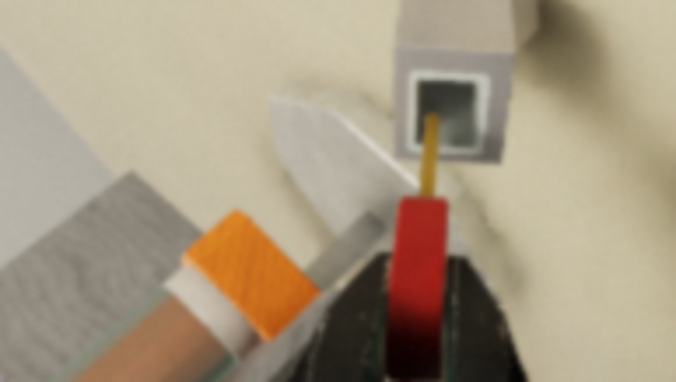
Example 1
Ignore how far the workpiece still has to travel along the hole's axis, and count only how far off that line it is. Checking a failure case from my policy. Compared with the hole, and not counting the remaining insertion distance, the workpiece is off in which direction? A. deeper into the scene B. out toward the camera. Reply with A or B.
A
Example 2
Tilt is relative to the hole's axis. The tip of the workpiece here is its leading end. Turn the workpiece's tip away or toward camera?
away
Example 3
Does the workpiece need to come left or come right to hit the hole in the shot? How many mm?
Right, 3.1 mm
